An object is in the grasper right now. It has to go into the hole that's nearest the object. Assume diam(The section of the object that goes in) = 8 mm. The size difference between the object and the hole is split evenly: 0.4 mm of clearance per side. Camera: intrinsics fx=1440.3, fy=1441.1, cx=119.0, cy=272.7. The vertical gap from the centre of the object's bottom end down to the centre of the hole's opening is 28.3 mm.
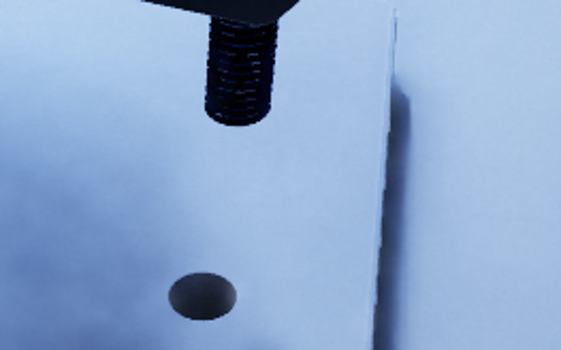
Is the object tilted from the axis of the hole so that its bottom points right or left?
left
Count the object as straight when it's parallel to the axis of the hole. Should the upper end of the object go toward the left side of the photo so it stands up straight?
Yes
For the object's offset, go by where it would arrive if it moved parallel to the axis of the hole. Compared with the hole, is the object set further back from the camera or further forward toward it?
Further back
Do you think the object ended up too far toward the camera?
No
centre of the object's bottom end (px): (237, 108)
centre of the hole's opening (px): (202, 295)
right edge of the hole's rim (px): (236, 296)
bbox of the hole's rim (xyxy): [169, 272, 236, 319]
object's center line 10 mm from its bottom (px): (242, 39)
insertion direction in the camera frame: [0.04, 0.72, 0.69]
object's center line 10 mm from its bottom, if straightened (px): (238, 39)
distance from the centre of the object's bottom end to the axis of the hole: 5.8 mm
